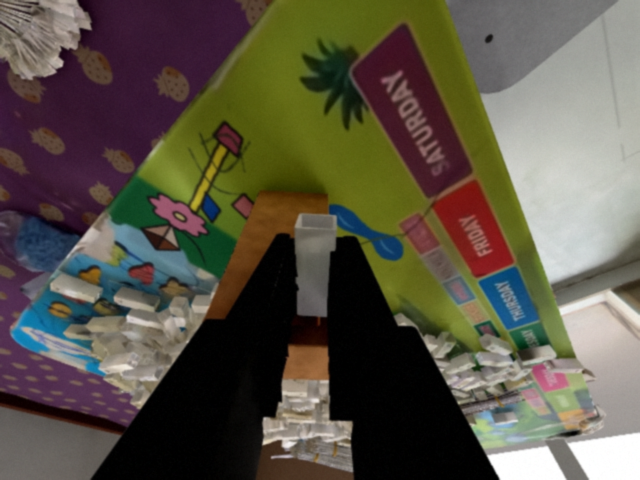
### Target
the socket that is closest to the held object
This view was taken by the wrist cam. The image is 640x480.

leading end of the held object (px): (313, 305)
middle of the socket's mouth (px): (302, 310)
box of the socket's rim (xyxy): [283, 295, 320, 326]
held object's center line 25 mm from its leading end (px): (316, 224)
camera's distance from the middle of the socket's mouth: 7.6 cm
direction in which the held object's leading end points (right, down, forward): [-0.04, 0.90, 0.44]
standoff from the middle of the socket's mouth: 3.0 mm
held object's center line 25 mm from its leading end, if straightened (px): (318, 235)
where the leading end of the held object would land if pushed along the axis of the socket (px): (313, 311)
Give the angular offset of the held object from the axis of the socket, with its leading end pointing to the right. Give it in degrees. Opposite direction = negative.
1
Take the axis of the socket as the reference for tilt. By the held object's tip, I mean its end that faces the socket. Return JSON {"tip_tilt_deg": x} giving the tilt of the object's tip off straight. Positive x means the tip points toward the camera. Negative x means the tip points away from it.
{"tip_tilt_deg": 12}
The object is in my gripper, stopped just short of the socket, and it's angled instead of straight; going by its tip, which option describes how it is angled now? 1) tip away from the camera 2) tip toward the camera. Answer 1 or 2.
2
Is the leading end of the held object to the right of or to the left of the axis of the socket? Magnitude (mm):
right, 3.2 mm
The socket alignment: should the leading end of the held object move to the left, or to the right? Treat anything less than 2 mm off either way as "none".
left
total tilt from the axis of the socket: 12 deg
